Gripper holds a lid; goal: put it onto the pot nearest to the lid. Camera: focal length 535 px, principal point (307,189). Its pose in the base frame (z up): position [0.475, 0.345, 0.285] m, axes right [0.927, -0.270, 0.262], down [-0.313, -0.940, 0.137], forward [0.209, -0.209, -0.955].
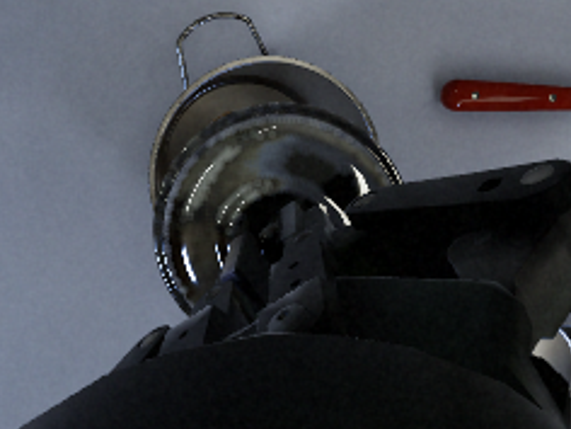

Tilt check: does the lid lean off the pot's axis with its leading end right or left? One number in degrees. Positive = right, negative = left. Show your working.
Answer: Leading end at (282,234)
10 mm back along its center line: (281,240)
If it were straight, that would be at (289,240)
The difference has a component of 7.5 px left
At about 2.8 px/mm, that's 7.5 / 2.8 = 2.7 mm
Its tail end leans asin(2.7 / 10) = 16° that way, so its leading end points right
=> +16
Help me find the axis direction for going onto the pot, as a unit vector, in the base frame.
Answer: [0.00, 0.00, -1.00]
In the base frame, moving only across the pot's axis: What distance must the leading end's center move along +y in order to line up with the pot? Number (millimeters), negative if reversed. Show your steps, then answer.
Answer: Move right ≈ 0.3 mm, along [0.96, -0.28, 0.00]
Move toward the bottom of the picture ≈ -18.4 mm, along [-0.28, -0.96, 0.00]
y: 0.3 × -0.28 + -18.4 × -0.96 = 17.6 mm
=> +17.6
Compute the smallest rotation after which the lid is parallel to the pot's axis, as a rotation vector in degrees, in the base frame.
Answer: [5, 15, 0]
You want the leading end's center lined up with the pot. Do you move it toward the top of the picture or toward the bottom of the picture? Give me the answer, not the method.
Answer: up
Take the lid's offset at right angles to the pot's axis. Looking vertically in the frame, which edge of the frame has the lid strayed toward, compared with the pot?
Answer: The bottom edge
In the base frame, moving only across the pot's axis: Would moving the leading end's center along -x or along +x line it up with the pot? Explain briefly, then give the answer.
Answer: Move right ≈ 0.3 mm, along [0.96, -0.28, 0.00]
Move toward the bottom of the picture ≈ -18.4 mm, along [-0.28, -0.96, 0.00]
x: 0.3 × 0.96 + -18.4 × -0.28 = 5.4 mm
=> +x
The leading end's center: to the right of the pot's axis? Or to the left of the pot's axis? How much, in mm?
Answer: 0.3 mm left
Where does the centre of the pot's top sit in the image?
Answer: (272,178)
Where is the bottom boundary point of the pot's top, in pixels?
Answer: (273,294)
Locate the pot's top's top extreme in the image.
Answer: (271,54)
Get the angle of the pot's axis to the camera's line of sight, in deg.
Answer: 13
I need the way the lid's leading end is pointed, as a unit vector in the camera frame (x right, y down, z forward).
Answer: [0.01, -0.14, 0.99]
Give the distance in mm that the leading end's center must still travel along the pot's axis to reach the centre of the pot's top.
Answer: Hard to tell when looking along the axis: roughly 13 to 35 mm. A side view would help.
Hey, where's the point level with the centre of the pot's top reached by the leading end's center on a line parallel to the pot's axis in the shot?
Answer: (272,223)
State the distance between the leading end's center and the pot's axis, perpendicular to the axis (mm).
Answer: 18.4
